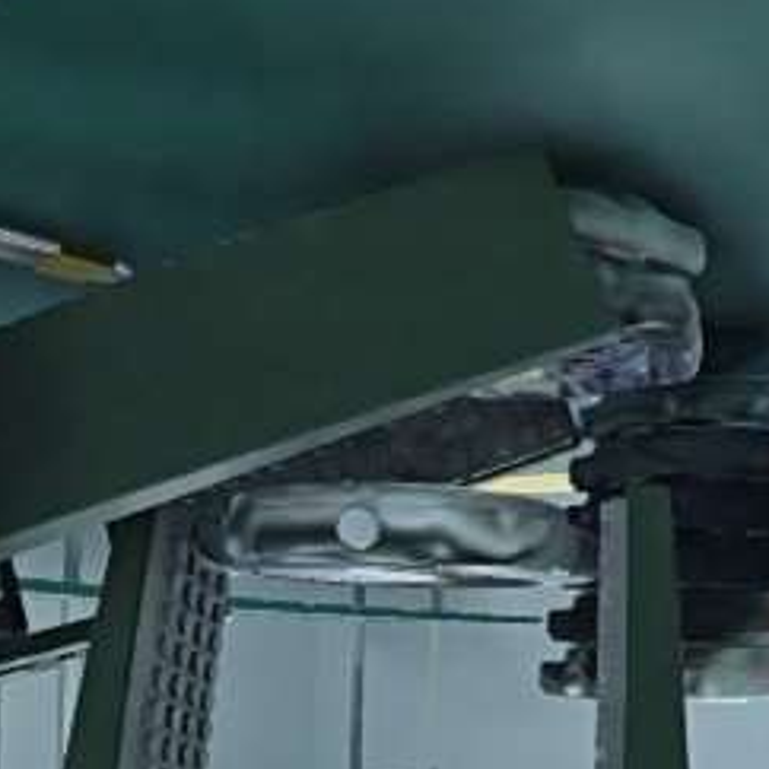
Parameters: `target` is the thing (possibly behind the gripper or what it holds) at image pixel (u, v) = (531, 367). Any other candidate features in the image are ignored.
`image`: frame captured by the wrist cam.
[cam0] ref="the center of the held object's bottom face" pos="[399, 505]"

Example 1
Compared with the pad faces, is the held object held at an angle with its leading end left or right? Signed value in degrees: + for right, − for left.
0
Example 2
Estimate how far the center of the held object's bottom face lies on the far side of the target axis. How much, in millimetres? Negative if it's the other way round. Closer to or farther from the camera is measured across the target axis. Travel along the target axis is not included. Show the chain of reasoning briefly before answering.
Leading end at [399, 505], target at [531, 367]
Gap along the axis ≈ 20.4 mm
Pushed straight on, it lands at [404, 352]
Its miss has a component of 13.3 px to the near side
Scale that way ≈ 2.01 px/mm
Offset = 13.3 / 2.01 = 6.6 mm
So: -6.6
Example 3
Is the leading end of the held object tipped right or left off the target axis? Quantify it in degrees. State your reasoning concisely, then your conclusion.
Leading end at [399, 505]
10 mm back along its center line: [396, 583]
If it were straight, that would be at [397, 584]
The difference has a component of 0.9 px left
At about 7.88 px/mm, that's 0.9 / 7.88 = 0.1 mm
Its back end leans asin(0.1 / 10) = 1° that way, so its leading end points right
So: Right, 1 degree
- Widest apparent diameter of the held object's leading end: 335 px
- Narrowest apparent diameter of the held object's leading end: 45 px
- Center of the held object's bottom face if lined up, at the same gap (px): [530, 514]
